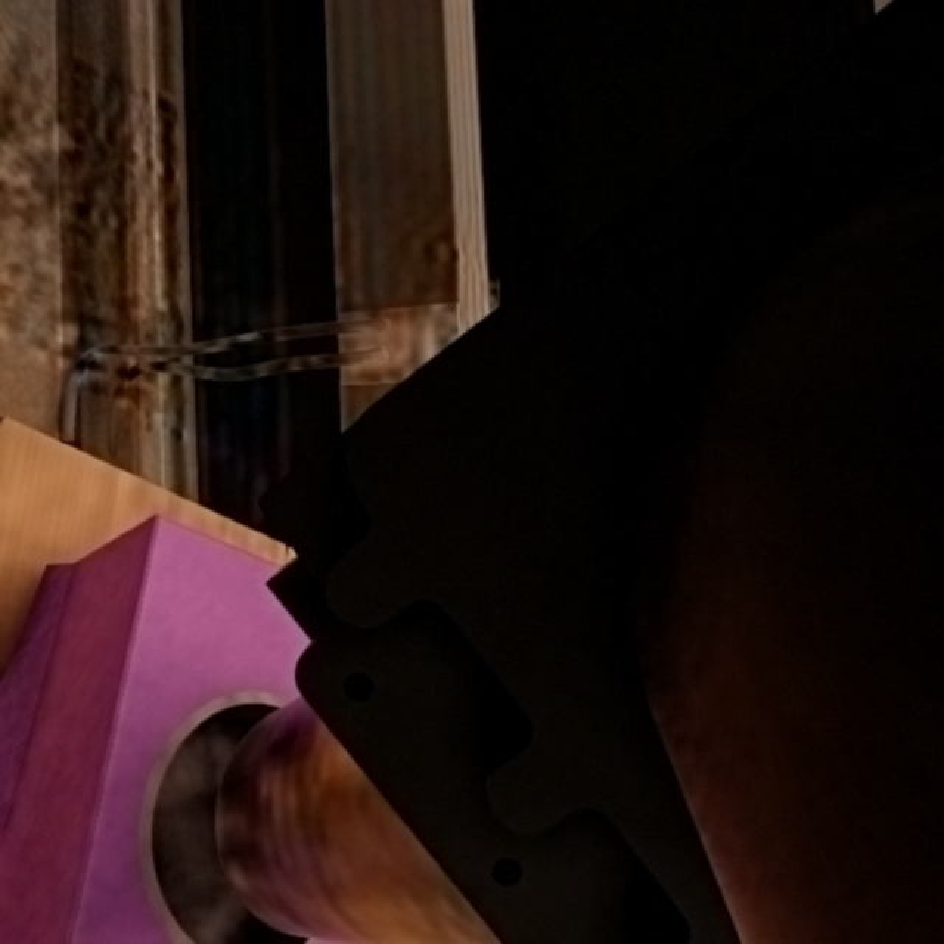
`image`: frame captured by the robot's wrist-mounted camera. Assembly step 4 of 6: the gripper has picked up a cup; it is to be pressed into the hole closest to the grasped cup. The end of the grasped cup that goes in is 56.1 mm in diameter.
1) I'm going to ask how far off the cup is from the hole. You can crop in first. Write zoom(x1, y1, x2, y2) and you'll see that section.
zoom(80, 534, 490, 944)
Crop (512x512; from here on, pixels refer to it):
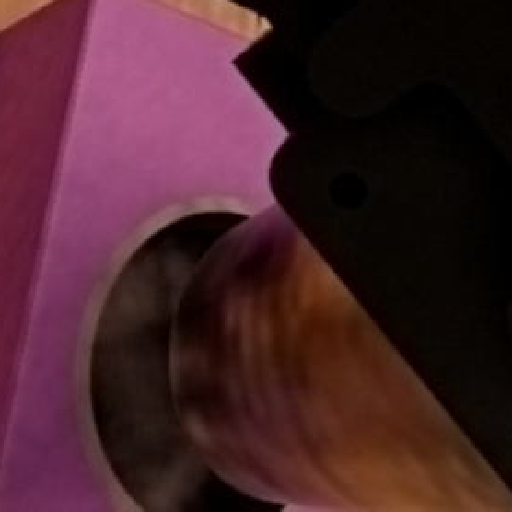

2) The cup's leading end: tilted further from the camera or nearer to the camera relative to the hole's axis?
further

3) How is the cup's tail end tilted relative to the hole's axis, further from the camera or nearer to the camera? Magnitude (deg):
3.2° nearer

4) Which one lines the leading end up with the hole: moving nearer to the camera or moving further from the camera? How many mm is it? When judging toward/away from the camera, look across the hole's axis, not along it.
7.7 mm nearer

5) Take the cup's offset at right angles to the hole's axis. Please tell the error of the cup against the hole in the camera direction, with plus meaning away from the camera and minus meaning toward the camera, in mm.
+7.7 mm

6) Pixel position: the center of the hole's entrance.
(227, 363)

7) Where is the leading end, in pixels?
(280, 352)

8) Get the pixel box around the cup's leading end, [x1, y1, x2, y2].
[166, 221, 377, 498]

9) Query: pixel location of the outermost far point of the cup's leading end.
(375, 331)

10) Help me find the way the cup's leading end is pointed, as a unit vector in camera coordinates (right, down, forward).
[-0.72, 0.37, 0.58]

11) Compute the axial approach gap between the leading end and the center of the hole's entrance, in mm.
6.3

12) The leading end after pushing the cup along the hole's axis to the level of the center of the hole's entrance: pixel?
(259, 356)

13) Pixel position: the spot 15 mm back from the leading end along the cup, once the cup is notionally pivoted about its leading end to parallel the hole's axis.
(332, 340)

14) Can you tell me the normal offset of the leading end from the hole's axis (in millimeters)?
7.7
